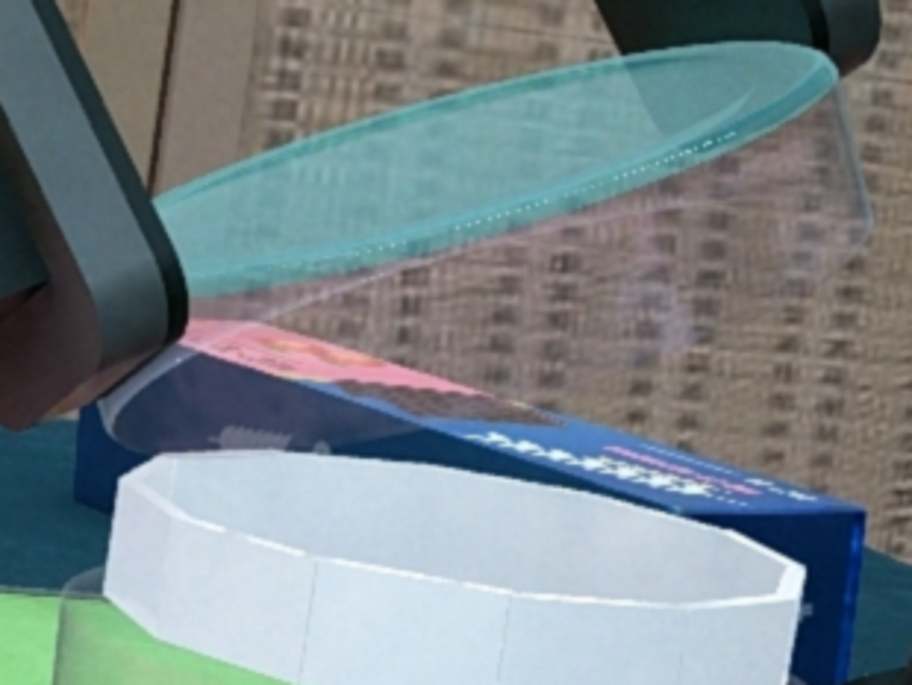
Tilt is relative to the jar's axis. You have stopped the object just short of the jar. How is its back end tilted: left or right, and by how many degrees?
Left, 23.4°
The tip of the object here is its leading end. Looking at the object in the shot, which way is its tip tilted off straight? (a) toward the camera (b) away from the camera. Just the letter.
b
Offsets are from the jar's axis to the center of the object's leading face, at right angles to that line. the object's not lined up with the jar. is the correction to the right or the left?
to the right
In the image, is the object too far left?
Yes
